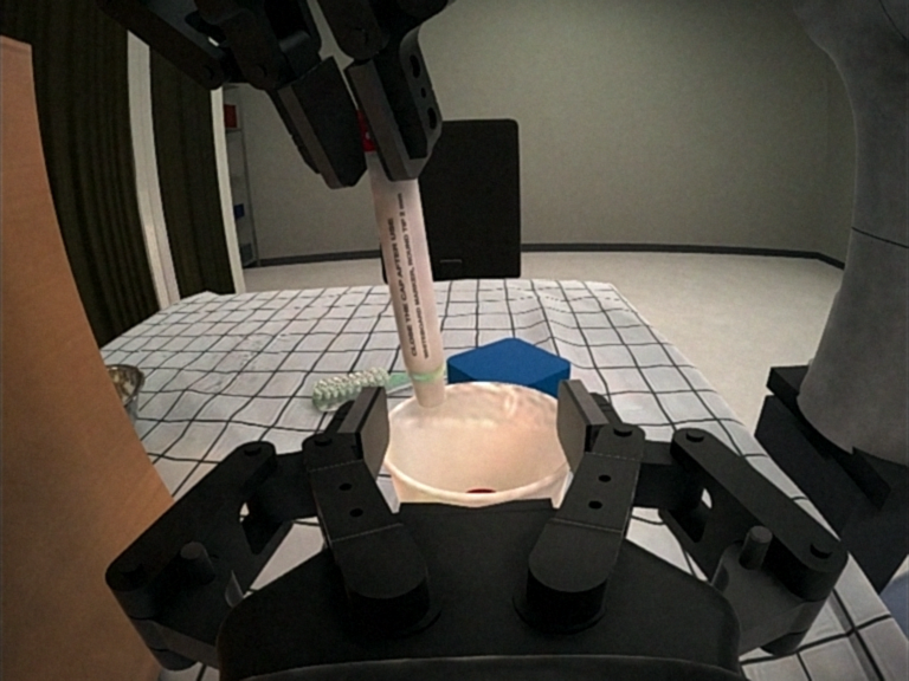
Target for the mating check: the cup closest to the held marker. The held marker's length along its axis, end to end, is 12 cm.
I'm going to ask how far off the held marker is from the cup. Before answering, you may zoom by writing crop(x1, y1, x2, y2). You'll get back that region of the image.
crop(180, 161, 700, 681)
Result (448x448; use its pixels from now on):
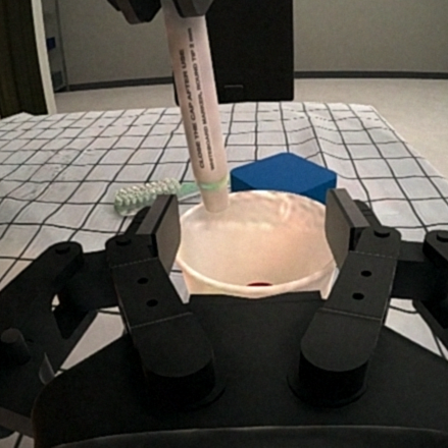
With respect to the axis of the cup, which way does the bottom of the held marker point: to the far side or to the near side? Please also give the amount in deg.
far side, 3 degrees
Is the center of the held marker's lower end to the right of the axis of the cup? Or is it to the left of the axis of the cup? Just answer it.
left
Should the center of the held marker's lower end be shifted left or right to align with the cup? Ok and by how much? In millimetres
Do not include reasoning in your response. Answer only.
right, 17 mm
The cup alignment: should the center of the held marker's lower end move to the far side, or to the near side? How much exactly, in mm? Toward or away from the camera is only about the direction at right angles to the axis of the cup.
near side, 15 mm
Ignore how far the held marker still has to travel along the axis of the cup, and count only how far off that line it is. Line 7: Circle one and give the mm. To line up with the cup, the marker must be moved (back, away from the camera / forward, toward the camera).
Forward, toward the camera, 15 mm
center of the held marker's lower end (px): (216, 206)
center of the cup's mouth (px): (257, 231)
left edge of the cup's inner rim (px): (175, 235)
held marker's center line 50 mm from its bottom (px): (198, 100)
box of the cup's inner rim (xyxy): [174, 192, 340, 286]
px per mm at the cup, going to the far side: 1.3
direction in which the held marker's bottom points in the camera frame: [0.13, 0.89, 0.44]
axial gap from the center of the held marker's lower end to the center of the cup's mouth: 5 mm
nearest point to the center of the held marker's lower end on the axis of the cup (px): (257, 222)
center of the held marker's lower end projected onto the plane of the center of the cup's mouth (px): (217, 215)
